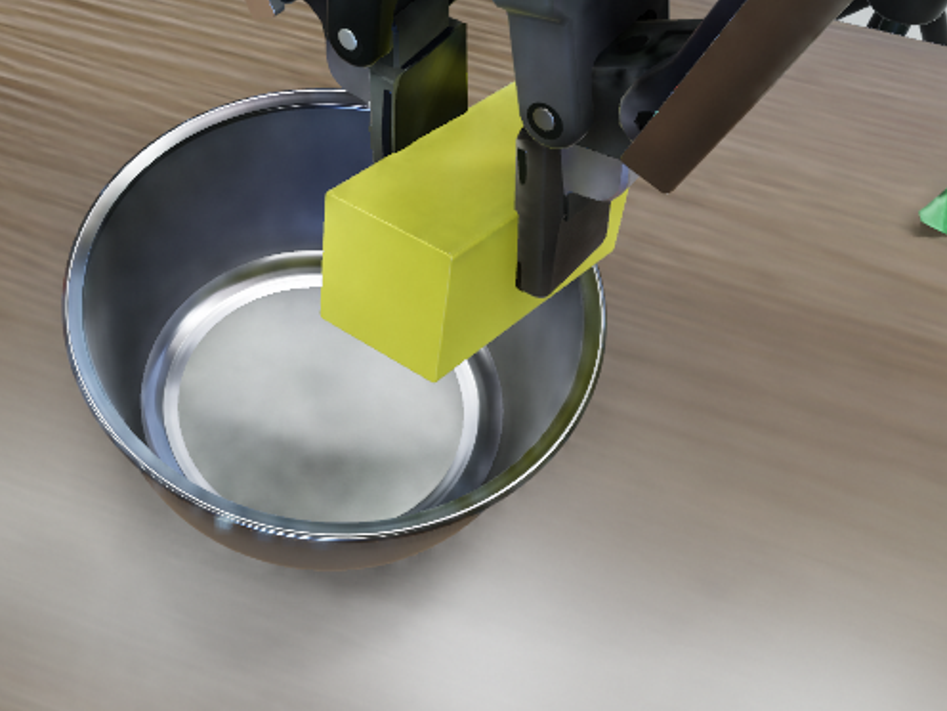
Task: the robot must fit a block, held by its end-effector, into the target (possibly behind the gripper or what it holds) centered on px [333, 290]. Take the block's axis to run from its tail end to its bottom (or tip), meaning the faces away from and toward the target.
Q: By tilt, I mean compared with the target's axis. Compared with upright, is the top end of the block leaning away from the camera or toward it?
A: away
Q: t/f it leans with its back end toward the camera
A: false
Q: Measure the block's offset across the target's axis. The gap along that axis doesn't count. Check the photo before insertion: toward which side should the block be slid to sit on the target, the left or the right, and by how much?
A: The left, 27.9 mm
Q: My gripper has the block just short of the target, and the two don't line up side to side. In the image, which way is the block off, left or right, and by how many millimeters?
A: Right, 27.9 mm
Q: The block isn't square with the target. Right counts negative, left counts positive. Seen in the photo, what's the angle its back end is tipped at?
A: 4°
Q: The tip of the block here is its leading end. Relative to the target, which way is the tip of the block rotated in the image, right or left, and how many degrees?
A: Right, 4 degrees
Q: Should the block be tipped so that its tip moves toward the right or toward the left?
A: Its tip should move toward the left.
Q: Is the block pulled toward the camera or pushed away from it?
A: pulled
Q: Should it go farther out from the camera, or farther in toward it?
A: Farther out from the camera, 4.2 mm.
